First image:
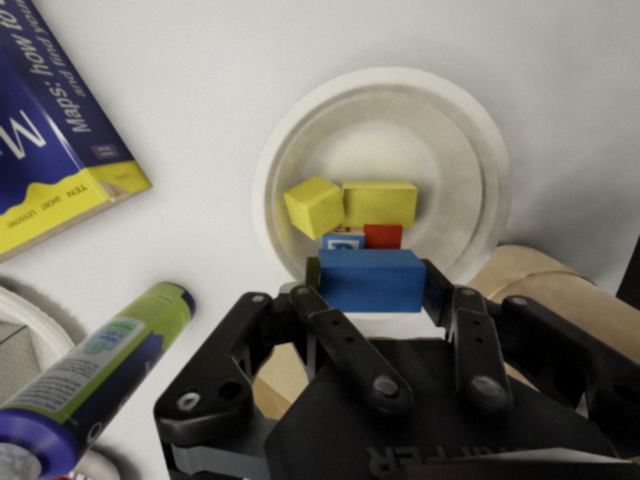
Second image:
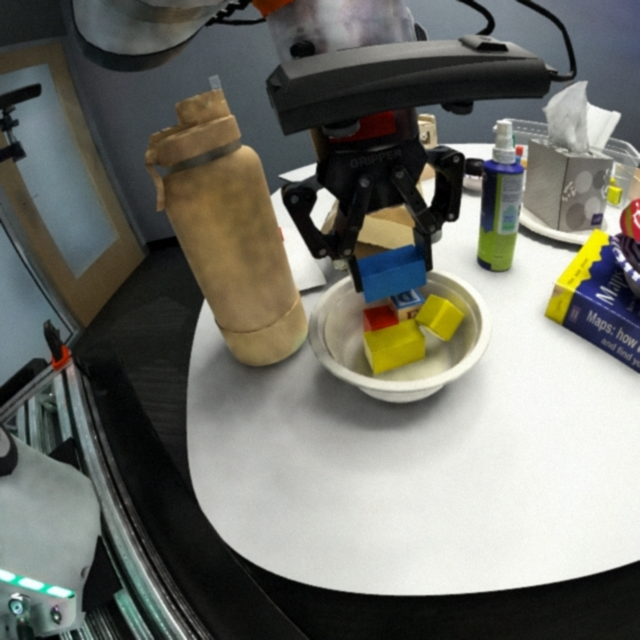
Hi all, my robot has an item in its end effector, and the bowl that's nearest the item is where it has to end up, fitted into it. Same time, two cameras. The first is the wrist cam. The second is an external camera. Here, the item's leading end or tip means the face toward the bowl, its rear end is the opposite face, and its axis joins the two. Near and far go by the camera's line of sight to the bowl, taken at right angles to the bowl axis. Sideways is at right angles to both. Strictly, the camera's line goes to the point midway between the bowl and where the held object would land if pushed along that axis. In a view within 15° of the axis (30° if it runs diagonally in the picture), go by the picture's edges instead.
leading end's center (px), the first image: (363, 269)
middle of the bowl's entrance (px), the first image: (377, 213)
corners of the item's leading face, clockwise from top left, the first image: (318, 248), (411, 248), (406, 288), (318, 288)
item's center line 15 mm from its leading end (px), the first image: (367, 279)
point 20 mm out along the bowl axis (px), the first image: (382, 222)
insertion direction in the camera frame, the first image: [0.05, -0.35, 0.94]
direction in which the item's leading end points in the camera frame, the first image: [0.00, -0.32, 0.95]
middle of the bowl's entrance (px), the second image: (399, 314)
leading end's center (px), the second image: (391, 285)
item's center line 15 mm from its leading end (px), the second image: (390, 272)
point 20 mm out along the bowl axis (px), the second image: (398, 295)
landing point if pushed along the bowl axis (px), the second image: (391, 288)
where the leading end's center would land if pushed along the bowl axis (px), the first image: (362, 267)
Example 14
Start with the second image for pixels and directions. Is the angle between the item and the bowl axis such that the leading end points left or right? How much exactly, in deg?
right, 2.2 degrees
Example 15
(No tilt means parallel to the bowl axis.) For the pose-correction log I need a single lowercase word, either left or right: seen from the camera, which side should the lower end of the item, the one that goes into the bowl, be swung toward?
left
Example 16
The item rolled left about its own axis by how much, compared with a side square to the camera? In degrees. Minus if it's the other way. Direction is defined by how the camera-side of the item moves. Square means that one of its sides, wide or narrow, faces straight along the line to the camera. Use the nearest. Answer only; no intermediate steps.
-16.8
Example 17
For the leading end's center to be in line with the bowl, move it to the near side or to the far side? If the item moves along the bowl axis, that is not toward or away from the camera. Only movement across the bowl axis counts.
near side
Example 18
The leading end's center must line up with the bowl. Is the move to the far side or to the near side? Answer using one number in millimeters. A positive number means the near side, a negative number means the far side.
36.6
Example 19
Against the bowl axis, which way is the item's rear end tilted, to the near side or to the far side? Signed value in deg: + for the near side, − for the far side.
2.9
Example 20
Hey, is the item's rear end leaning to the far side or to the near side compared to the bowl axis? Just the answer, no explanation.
near side
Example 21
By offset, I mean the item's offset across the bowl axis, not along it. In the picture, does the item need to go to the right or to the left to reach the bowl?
It needs to go to the right.
